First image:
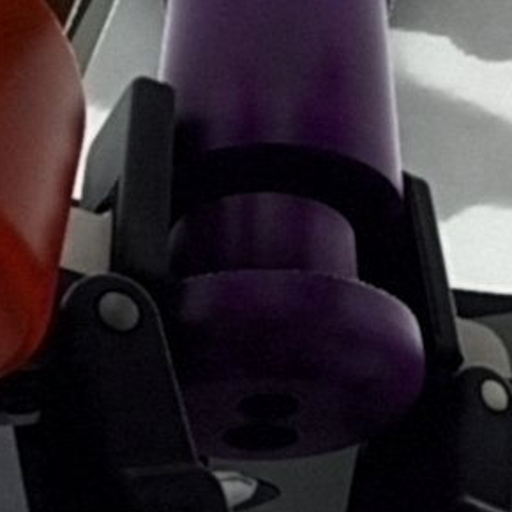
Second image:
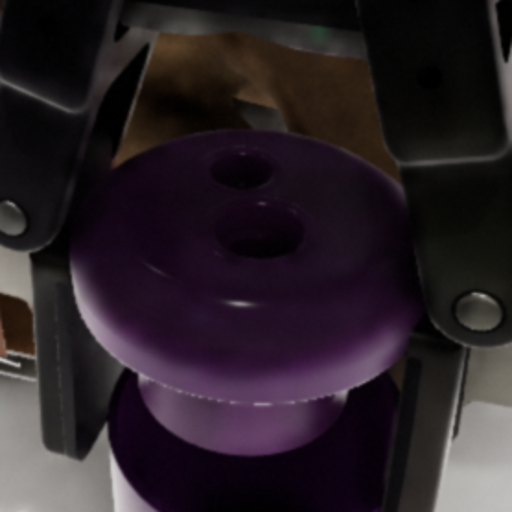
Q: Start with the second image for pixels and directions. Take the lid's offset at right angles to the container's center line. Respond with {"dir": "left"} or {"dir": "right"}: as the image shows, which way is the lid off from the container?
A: {"dir": "left"}
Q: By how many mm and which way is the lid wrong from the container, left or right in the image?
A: 2.3 mm left
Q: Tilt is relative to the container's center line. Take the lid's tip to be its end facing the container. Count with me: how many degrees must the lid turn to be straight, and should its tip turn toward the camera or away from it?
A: 4 degrees, away from the camera.
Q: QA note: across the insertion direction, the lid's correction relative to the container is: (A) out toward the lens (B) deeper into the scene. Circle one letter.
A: A
